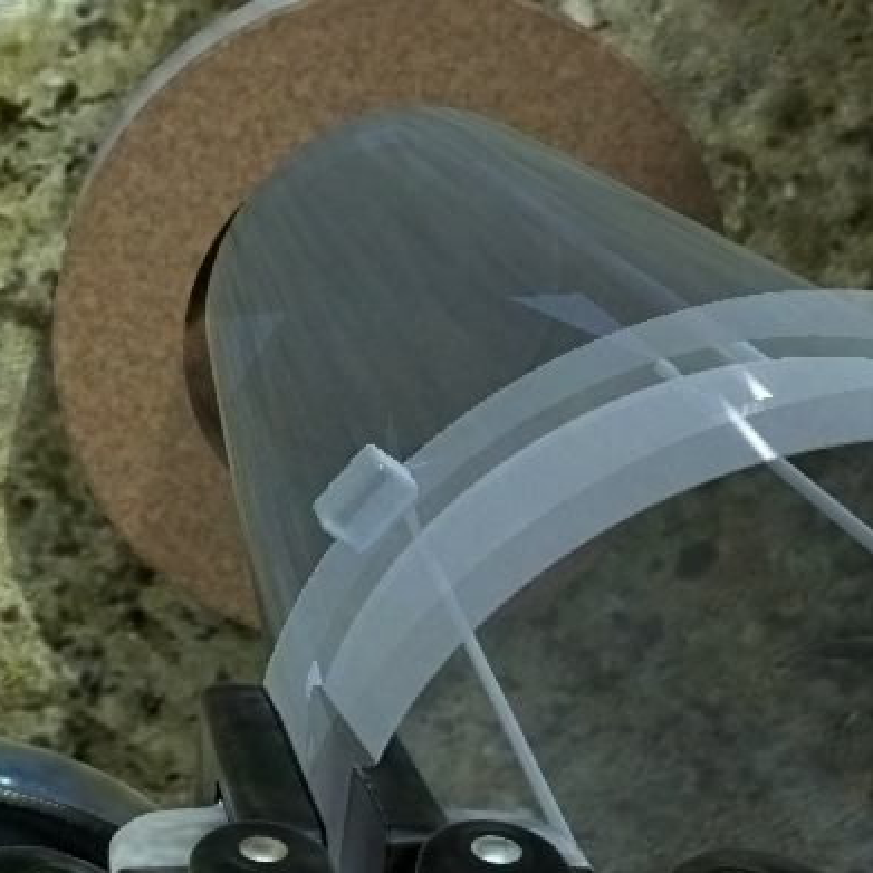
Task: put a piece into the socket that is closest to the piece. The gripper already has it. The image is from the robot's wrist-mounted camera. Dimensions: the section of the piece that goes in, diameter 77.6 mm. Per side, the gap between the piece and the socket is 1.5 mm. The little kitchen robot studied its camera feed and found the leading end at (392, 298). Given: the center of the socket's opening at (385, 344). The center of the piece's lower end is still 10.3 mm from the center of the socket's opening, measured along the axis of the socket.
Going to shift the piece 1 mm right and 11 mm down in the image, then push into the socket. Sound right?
No. Tilt the piece's tail end 6° left and 8° up in the image, pivoting on its leading end. Then make that move, and slide it straight in.
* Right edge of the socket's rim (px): (591, 346)
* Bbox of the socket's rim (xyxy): [183, 132, 592, 534]
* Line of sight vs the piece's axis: 25°
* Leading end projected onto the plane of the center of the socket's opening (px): (384, 287)
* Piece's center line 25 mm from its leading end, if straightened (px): (413, 327)
